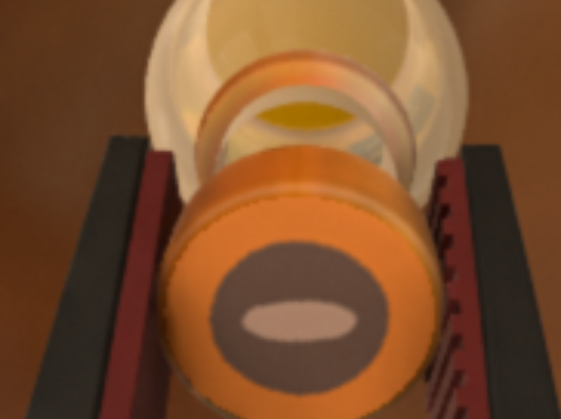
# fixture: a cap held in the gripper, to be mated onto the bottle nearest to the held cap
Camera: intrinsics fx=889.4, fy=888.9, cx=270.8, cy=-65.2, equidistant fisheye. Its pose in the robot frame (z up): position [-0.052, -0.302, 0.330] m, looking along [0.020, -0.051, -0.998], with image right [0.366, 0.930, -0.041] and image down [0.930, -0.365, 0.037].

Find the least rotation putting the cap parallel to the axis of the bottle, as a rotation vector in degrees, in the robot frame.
[-1, 0, 0]
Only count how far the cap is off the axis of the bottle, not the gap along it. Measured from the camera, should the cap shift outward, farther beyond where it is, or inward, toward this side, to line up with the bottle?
Inward
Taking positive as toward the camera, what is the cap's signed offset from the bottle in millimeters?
-4.3 mm
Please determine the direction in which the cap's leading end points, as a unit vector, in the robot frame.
[-0.01, 0.01, -1.00]
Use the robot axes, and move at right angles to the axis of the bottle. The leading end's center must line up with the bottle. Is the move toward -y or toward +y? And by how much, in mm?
1.8 mm +y
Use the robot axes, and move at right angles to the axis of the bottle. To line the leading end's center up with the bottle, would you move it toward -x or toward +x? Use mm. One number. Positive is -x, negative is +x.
3.9
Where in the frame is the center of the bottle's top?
(305, 168)
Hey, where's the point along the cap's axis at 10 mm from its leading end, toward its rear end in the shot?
(300, 306)
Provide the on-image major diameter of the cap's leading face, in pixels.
266
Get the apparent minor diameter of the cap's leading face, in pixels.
236
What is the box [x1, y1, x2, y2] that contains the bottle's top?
[197, 62, 413, 267]
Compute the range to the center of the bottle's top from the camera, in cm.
13.6 cm
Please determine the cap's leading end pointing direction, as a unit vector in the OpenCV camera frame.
[0.05, -0.05, 1.00]
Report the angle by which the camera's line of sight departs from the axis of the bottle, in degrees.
17.2
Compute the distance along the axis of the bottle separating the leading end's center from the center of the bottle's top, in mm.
28.8
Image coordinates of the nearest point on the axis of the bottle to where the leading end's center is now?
(304, 238)
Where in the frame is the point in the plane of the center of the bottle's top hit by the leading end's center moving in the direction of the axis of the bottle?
(303, 195)
